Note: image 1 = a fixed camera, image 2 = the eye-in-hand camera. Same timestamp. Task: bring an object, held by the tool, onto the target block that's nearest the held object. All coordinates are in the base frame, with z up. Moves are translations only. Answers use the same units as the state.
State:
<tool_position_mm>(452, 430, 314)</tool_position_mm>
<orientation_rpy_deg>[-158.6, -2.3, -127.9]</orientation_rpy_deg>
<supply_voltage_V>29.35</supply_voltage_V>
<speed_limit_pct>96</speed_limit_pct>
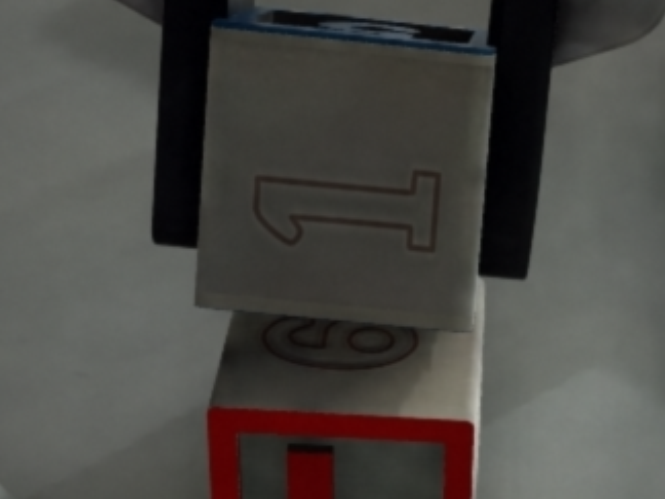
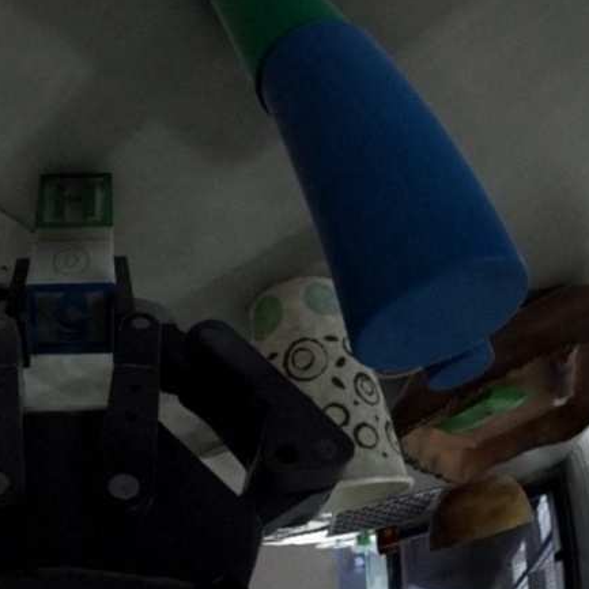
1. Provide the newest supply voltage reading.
29.35 V
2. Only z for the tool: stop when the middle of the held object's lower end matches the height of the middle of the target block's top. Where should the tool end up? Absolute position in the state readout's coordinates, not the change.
(452, 430, 306)
